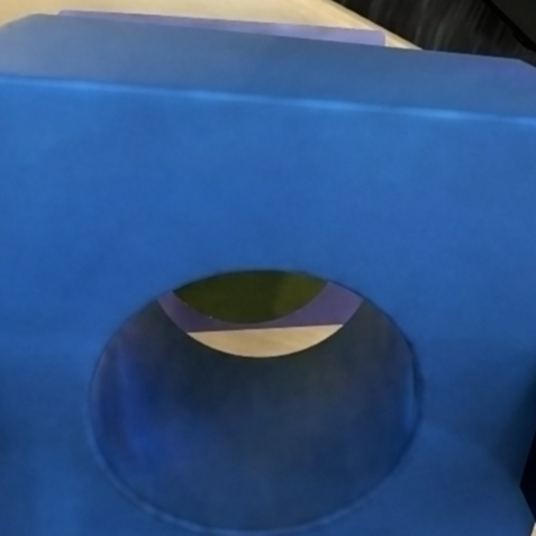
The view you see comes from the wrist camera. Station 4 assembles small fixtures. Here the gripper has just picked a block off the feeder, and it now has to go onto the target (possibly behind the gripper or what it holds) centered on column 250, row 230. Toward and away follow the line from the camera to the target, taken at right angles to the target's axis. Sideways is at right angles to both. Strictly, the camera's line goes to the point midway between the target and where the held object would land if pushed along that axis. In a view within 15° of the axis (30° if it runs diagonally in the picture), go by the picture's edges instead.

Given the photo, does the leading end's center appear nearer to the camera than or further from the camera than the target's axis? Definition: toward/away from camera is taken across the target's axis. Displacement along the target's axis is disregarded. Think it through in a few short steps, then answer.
Leading end at [265, 263], target at [250, 230]
Gap along the axis ≈ 14.3 mm
Pushed straight on, it lands at [254, 240]
Its miss has a component of 11.0 px further from the camera
Scale that way ≈ 5.04 px/mm
Offset = 11.0 / 5.04 = 2.2 mm
So: Further
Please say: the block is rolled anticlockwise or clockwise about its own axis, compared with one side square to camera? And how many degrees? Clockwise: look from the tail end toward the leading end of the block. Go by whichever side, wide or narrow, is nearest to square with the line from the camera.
Clockwise, 2 degrees
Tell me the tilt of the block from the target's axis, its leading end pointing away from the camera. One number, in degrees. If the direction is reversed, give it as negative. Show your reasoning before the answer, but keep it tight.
Leading end at [265, 263]
30 mm back along its center line: [263, 373]
If it were straight, that would be at [298, 334]
The difference has a component of 21.7 px further from the camera
At about 7.11 px/mm, that's 21.7 / 7.11 = 3.1 mm
Its tail end leans asin(3.1 / 30) = 6° that way, so its leading end points nearer to the camera
So: -6
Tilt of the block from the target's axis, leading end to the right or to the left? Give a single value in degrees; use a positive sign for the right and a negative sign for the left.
12
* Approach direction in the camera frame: [-0.26, -0.22, 0.94]
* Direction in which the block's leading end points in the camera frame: [-0.11, -0.39, 0.91]
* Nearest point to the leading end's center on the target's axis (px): [260, 252]
